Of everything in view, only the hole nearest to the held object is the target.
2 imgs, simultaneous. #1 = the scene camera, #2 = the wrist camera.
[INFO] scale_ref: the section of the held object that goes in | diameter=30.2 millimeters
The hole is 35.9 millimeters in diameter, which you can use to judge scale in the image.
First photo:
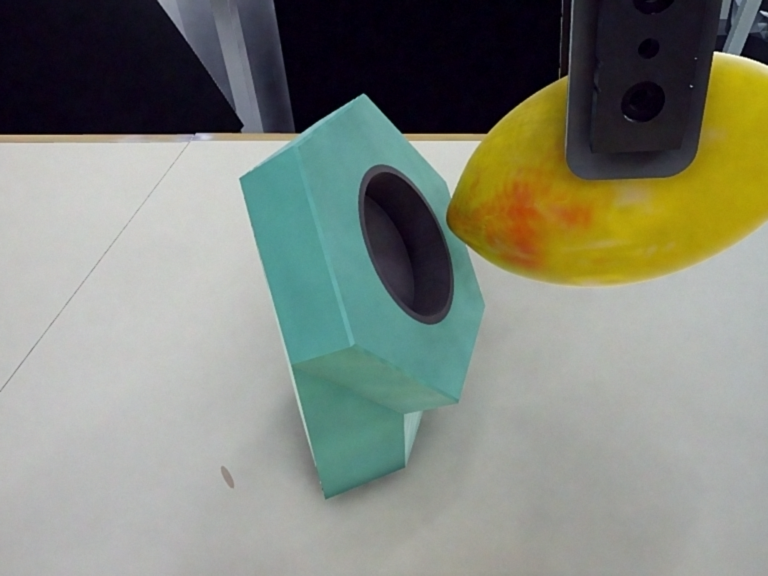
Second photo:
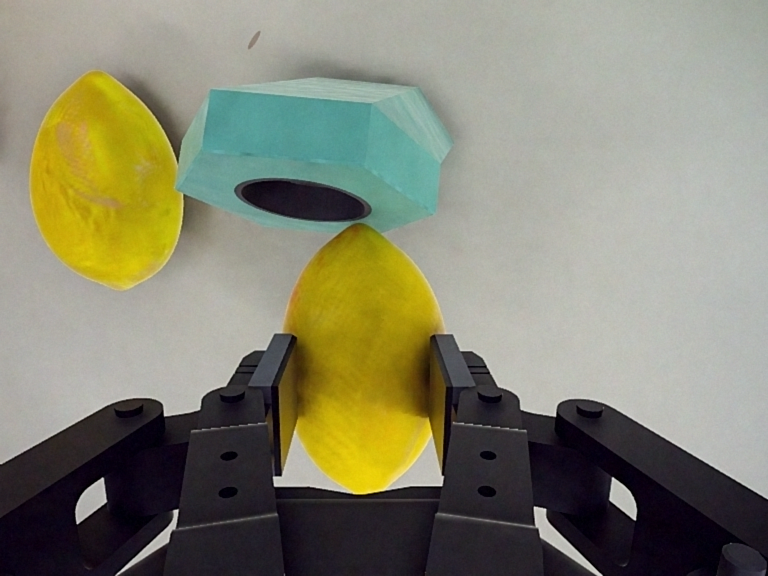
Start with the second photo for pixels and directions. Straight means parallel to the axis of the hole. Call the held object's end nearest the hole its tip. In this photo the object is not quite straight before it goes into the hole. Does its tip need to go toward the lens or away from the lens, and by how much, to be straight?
Away from the lens, 9.2°
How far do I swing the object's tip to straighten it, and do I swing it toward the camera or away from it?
9.2°, away from the camera
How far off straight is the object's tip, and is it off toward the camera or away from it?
9.2°, toward the camera
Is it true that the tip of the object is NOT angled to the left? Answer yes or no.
no
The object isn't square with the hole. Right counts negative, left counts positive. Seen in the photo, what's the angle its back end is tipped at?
-8.7°
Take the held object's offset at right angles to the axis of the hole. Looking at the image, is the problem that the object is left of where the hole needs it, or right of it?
It's right of it.
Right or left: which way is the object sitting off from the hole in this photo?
right
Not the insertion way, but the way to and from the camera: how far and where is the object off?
2.0 mm too far from the camera
